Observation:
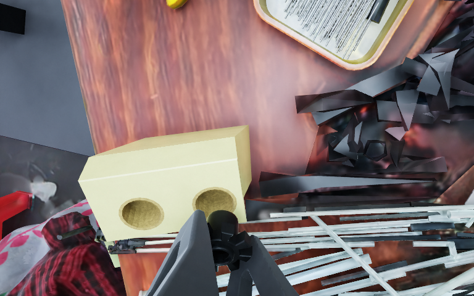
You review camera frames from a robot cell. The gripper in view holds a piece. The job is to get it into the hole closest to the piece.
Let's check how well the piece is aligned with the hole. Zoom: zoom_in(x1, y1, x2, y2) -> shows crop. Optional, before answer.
zoom_in(170, 170, 280, 280)
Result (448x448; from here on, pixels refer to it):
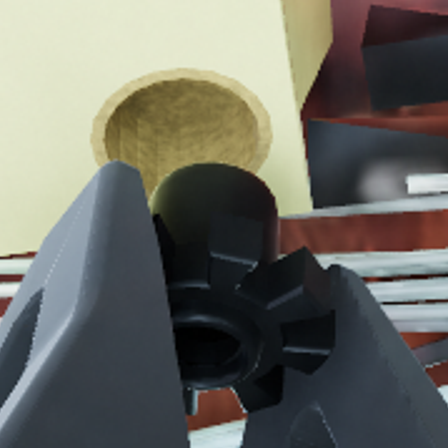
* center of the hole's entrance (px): [182, 138]
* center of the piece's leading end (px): [215, 201]
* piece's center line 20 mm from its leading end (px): [199, 357]
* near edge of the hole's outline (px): [178, 78]
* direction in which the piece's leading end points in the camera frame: [0.05, -0.60, 0.80]
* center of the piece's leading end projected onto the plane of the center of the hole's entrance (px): [210, 122]
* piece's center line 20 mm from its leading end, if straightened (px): [223, 349]
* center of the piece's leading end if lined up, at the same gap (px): [184, 217]
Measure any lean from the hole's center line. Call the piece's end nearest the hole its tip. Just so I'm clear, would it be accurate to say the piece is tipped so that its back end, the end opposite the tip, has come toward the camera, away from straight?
No
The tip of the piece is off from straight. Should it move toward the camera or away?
away
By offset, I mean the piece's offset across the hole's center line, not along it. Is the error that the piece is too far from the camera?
No
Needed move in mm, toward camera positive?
-2.2 mm
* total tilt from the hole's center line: 8 degrees
